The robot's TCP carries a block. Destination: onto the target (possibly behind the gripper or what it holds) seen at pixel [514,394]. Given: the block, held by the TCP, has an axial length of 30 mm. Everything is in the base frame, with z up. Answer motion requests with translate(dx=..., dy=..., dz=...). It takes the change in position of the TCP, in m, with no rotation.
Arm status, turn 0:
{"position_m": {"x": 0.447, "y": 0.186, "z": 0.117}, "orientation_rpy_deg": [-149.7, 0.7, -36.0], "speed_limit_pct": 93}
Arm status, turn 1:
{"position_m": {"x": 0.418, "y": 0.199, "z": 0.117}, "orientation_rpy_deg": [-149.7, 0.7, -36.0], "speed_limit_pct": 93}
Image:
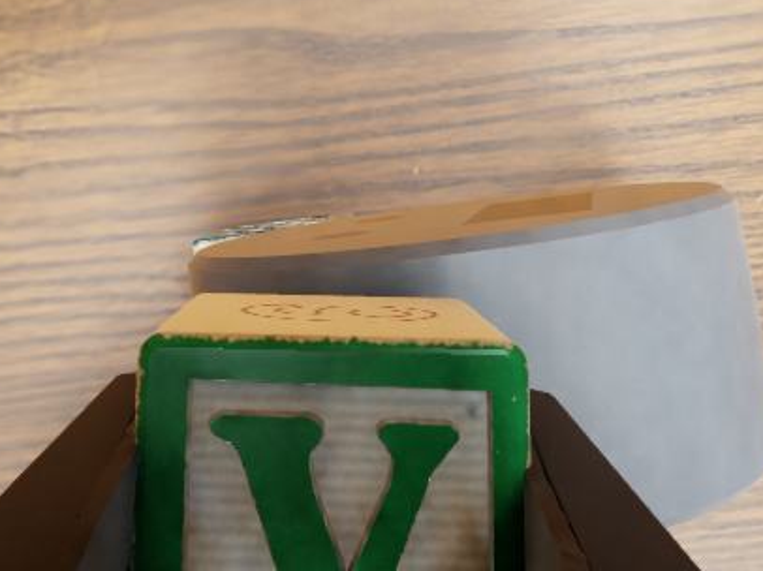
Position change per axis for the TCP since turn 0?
{"x": -0.029, "y": 0.013, "z": 0.000}
